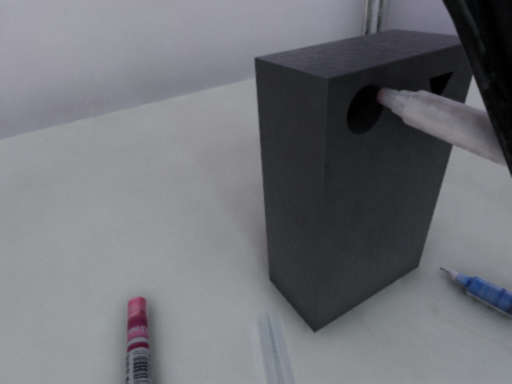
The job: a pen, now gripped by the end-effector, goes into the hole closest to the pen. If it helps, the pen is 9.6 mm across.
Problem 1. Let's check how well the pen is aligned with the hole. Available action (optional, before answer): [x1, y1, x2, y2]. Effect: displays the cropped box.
[292, 0, 512, 220]
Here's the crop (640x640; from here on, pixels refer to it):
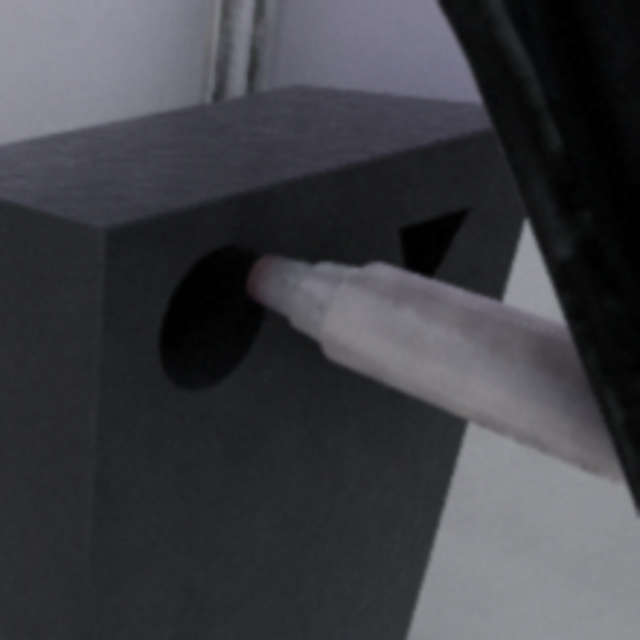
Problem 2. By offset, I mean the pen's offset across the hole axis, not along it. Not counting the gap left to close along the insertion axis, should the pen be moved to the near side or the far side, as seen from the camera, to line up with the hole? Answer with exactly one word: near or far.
near
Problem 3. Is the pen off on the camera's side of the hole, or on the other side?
the other side
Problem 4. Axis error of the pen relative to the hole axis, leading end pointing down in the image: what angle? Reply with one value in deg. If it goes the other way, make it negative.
-3.6
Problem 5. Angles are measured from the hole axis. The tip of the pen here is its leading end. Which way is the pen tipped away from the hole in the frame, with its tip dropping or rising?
rising
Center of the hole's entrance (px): [214, 320]
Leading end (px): [255, 273]
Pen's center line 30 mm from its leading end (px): [534, 381]
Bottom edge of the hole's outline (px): [186, 390]
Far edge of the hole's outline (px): [258, 333]
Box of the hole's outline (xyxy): [159, 244, 267, 391]
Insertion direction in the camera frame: [-0.51, -0.45, 0.73]
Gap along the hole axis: 1.0 mm
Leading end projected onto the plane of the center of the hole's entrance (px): [248, 271]
